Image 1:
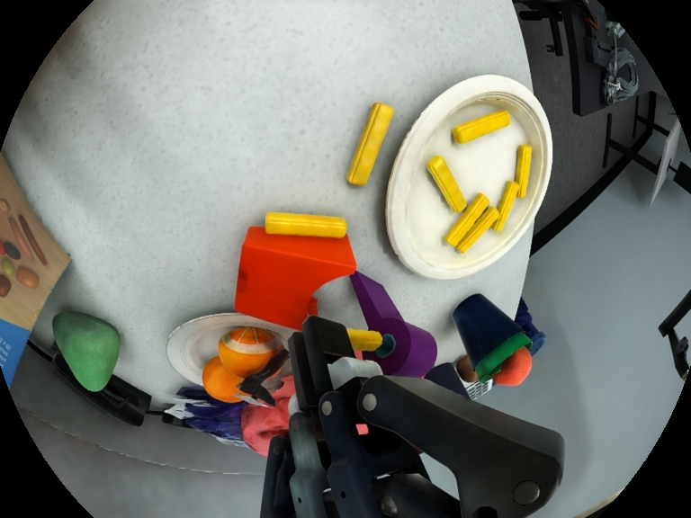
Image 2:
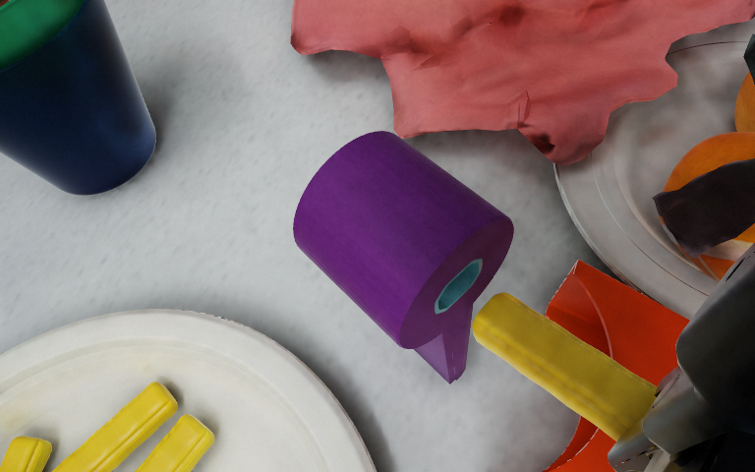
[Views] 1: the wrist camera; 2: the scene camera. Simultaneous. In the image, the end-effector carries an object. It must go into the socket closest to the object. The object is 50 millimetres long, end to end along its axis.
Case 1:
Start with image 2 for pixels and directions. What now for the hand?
Swing the object's back end 6 degrees down in the image and 7 degrees away from the camera, pivoting on its leading end. Shift the object 0.6 mm up in the image and 2.2 mm towards the camera. Then guide it straight in.
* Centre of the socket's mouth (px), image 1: (384, 346)
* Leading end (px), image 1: (375, 341)
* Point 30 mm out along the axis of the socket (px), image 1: (353, 336)
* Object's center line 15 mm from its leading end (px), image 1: (360, 340)
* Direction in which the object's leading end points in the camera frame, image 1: [0.68, 0.27, 0.68]
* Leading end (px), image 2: (484, 311)
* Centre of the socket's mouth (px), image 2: (458, 286)
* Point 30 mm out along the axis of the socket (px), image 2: (564, 376)
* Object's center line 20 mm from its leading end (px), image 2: (560, 362)
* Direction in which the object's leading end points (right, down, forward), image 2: [-0.69, -0.46, 0.56]
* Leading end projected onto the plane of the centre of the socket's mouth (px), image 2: (459, 290)
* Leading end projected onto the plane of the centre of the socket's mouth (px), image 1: (383, 343)

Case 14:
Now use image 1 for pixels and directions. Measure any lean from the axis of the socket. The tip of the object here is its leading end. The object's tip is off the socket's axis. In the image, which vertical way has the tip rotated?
Up
